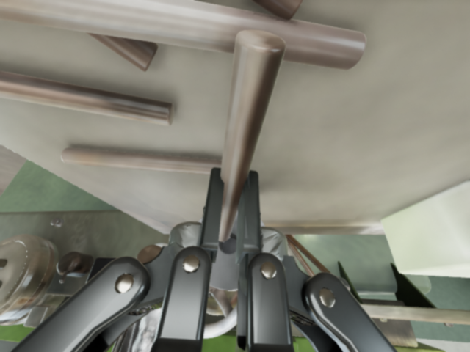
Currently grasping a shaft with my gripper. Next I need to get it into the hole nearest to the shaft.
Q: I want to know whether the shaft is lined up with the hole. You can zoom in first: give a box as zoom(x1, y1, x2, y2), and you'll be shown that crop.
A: zoom(170, 190, 270, 290)
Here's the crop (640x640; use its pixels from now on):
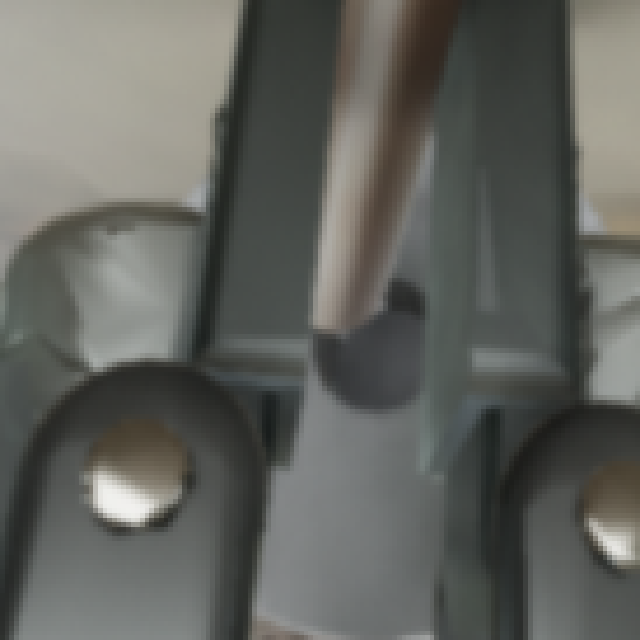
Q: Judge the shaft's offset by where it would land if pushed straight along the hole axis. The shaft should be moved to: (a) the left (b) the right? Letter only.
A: b
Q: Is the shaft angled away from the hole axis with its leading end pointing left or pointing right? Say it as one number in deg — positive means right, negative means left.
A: -12
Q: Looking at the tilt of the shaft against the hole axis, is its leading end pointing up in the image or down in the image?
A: Down
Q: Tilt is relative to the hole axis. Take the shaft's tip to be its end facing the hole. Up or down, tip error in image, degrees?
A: Down 6°
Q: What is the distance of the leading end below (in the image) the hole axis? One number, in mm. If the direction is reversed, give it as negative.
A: -4.3
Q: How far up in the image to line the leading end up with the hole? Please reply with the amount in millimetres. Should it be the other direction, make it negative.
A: -4.3
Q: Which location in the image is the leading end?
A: [333, 283]
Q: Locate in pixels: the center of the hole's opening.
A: [376, 341]
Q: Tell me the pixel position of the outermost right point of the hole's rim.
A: [443, 340]
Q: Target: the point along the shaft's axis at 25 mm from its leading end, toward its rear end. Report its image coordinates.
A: [351, 190]
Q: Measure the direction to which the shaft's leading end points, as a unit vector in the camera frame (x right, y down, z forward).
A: [-0.13, 0.60, 0.79]
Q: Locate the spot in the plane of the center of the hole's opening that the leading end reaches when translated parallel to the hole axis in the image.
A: [345, 306]
